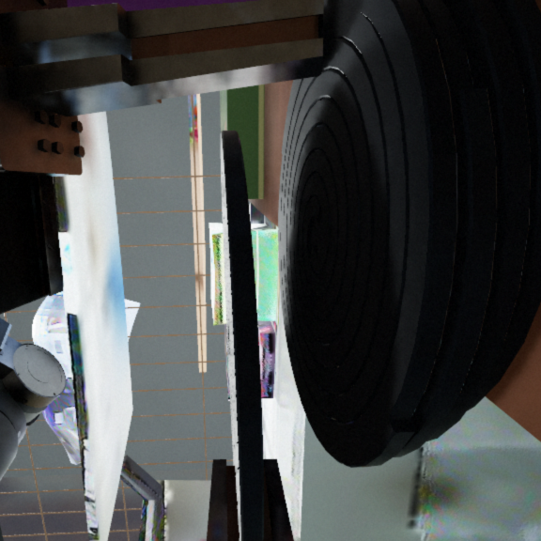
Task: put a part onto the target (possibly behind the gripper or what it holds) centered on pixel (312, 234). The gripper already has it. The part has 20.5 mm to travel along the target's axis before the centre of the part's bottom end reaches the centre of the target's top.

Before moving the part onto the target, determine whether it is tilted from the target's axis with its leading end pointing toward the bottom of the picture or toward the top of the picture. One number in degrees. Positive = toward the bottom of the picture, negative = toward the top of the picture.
-1
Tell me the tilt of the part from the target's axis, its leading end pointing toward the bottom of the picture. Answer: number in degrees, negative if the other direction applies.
-1
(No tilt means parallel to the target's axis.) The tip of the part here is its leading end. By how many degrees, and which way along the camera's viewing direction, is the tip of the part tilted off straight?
2° toward the camera
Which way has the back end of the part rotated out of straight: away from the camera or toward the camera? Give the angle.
Away from the camera, 2°
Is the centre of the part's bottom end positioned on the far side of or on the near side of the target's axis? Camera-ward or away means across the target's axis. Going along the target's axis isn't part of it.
far side
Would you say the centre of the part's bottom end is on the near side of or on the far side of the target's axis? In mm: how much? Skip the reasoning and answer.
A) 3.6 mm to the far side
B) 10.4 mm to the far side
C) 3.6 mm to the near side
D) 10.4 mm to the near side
B
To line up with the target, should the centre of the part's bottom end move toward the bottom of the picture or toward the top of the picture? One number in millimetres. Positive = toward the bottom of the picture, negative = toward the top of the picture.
-29.1
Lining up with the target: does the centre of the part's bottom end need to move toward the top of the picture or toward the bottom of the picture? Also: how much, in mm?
up, 29.1 mm
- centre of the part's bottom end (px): [241, 335]
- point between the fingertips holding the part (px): [245, 481]
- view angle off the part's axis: 87 degrees
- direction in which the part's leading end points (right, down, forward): [1.00, -0.04, -0.01]
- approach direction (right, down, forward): [1.00, -0.03, 0.02]
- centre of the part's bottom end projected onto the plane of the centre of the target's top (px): [308, 333]
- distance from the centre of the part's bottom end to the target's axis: 30.9 mm
